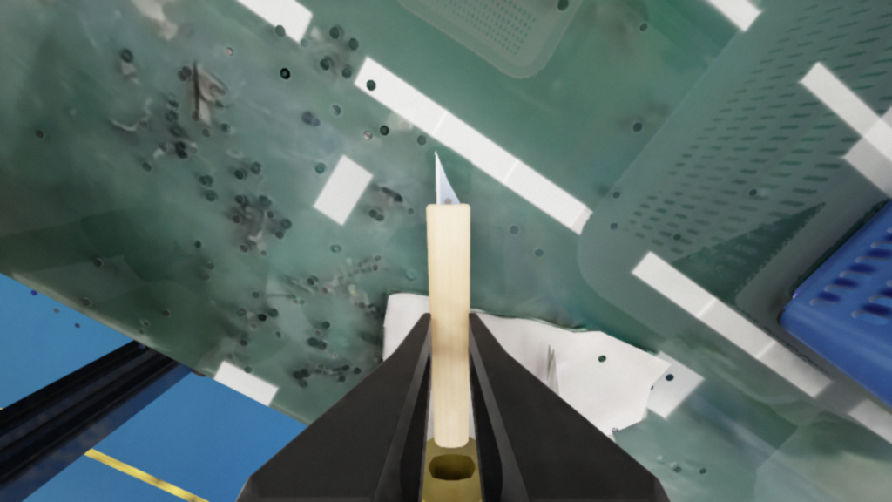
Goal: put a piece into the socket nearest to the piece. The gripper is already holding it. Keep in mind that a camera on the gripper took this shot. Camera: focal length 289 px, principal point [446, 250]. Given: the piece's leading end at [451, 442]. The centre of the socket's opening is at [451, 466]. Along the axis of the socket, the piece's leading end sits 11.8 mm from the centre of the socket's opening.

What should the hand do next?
It's lined up and straight, so guide it straight in.
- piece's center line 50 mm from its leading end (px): [450, 340]
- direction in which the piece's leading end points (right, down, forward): [0.02, 0.97, 0.25]
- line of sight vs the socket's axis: 38.4 deg
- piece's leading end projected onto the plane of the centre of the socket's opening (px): [451, 463]
